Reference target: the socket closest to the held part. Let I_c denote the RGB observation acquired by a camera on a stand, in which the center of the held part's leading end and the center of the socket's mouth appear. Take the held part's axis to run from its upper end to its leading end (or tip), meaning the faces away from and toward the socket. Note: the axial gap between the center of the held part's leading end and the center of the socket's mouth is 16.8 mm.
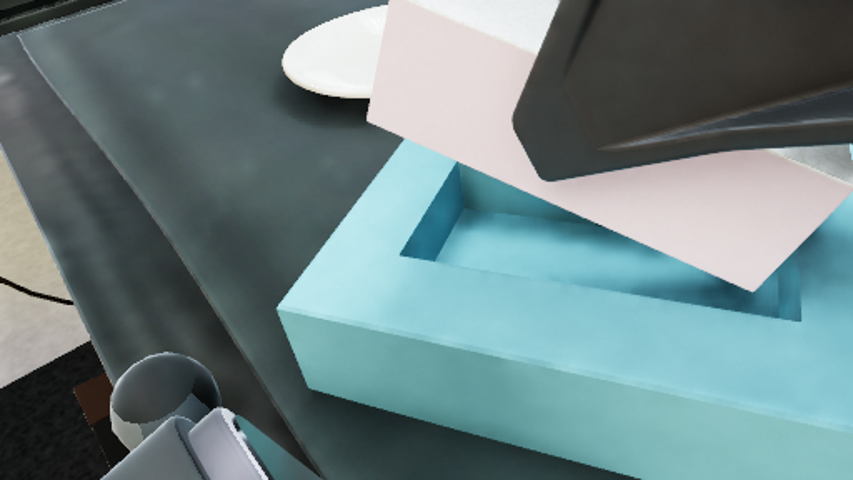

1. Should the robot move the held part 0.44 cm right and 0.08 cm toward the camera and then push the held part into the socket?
Not yet. Swing the held part's upper end 22° left and 3° away from the camera, pivoting on its leading end. Then make that move, and slide it straight in.

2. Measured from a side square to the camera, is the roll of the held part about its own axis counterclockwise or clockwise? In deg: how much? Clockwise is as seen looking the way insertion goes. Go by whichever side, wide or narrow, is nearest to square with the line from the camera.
counterclockwise, 3°

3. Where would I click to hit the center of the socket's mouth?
(595,224)

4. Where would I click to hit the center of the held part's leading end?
(573,150)

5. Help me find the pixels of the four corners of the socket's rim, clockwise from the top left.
(458,159), (793,192), (802,322), (398,255)

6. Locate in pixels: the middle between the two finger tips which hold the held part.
(552,96)

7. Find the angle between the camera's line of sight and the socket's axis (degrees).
51°

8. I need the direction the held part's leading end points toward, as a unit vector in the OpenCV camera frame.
[-0.22, 0.66, 0.72]

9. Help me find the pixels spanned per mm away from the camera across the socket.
3.1

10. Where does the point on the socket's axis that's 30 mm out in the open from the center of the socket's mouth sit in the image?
(601,85)

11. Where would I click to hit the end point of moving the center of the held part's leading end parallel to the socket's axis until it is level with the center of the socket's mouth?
(572,221)
